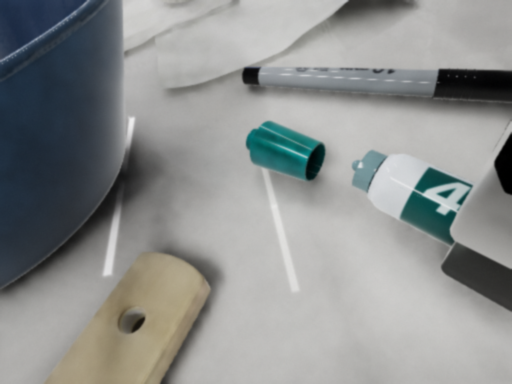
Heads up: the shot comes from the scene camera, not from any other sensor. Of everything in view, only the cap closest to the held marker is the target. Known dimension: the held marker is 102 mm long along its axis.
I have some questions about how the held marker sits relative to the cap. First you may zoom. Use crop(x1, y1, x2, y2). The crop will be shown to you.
crop(240, 60, 460, 280)
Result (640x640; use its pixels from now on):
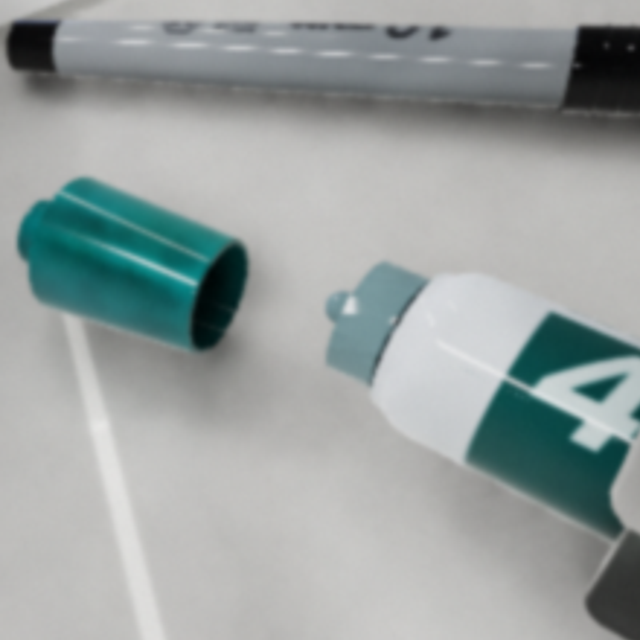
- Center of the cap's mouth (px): [219, 297]
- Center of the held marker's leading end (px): [327, 301]
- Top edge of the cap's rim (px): [239, 244]
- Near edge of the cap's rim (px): [198, 291]
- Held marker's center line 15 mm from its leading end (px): [462, 364]
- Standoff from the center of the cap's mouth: 14.0 mm
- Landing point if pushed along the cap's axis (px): [212, 261]
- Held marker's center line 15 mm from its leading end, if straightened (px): [470, 350]
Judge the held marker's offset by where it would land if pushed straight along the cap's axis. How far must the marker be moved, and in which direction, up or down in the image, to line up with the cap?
3.7 mm down
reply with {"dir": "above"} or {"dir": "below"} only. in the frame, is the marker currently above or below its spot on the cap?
{"dir": "above"}
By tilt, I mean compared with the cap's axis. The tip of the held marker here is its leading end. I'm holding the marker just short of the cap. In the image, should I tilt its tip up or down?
Down
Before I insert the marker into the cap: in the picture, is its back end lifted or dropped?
Dropped
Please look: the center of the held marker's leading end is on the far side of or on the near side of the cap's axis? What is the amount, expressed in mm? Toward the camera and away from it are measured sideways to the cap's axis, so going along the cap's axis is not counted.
5.9 mm to the near side
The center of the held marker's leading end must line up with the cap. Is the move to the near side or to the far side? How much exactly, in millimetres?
5.9 mm to the far side
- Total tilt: 6.2°
